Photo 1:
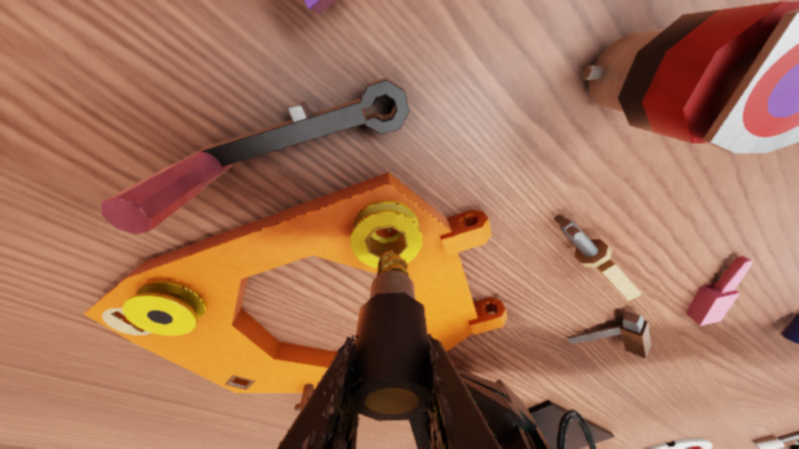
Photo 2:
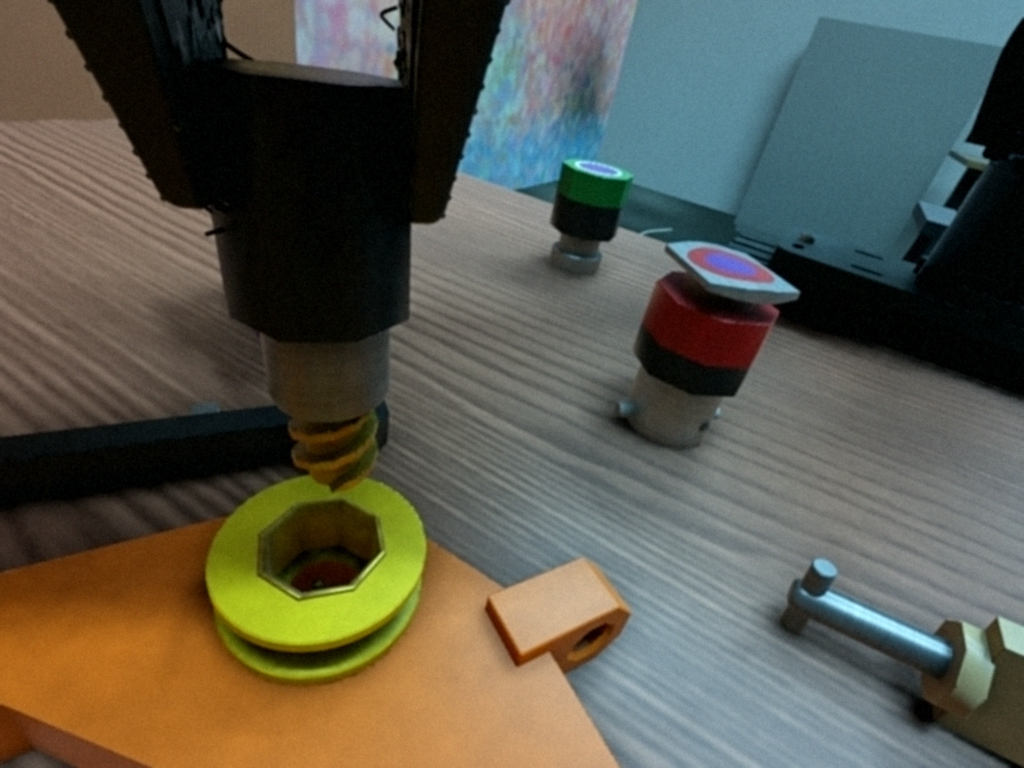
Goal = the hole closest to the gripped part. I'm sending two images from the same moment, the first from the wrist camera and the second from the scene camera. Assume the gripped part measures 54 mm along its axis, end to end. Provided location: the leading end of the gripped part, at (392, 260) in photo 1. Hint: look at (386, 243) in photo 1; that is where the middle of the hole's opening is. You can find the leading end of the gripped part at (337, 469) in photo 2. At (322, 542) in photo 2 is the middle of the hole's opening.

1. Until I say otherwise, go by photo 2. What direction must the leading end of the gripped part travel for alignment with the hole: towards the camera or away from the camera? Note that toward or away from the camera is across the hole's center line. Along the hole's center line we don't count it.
Towards
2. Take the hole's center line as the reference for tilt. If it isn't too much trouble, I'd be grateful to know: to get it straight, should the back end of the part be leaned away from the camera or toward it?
Toward
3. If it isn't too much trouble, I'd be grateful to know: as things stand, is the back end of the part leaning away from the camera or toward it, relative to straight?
Away
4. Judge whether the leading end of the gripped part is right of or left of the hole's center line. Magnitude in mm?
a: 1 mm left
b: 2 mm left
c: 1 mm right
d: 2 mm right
d
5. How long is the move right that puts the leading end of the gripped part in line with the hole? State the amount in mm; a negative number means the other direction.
-2
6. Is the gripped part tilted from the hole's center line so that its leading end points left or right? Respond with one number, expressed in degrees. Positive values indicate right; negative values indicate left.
3
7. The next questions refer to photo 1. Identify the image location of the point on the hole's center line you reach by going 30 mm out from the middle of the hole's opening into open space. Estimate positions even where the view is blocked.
(388, 292)
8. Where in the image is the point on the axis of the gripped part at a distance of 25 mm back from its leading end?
(392, 308)
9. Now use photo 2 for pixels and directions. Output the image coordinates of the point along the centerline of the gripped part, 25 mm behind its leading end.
(326, 324)
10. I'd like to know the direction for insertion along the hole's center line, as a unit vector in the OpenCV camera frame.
[-0.18, 0.82, 0.55]
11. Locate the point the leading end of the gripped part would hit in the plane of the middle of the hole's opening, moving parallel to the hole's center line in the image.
(337, 531)
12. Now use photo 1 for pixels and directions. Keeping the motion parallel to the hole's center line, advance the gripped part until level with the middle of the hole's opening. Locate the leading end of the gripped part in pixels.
(391, 239)
